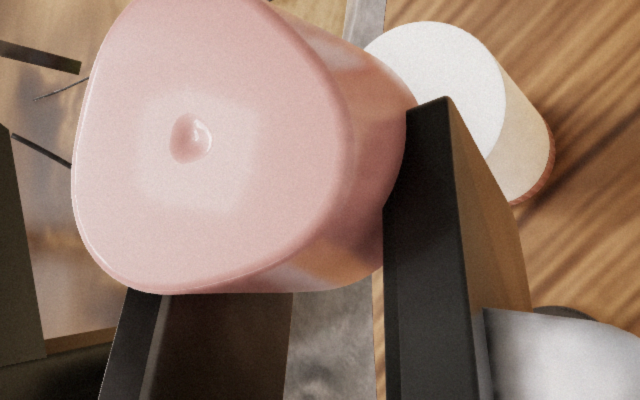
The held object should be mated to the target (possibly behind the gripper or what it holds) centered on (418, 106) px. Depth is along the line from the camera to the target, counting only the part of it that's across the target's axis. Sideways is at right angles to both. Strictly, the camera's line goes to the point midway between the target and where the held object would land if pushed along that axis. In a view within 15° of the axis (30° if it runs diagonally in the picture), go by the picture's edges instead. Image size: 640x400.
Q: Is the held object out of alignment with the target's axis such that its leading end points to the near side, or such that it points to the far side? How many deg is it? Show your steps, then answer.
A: If it were straight, the held object would be seen about 24° from end-on
It's seen about 24° from end-on
Its tail end leans 24 - 24 = 0°
So: 0°
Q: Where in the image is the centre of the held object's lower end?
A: (311, 166)
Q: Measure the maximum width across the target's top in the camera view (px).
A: 175 px
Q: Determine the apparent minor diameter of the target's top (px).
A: 164 px
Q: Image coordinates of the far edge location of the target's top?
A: (343, 80)
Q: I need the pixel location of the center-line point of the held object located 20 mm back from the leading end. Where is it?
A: (218, 145)
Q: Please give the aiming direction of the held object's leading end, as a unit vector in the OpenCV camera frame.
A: [0.39, 0.05, 0.92]
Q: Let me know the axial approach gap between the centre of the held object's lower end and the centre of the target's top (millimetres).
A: 36.0 mm
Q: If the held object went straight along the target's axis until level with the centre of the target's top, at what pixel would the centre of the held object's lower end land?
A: (402, 183)
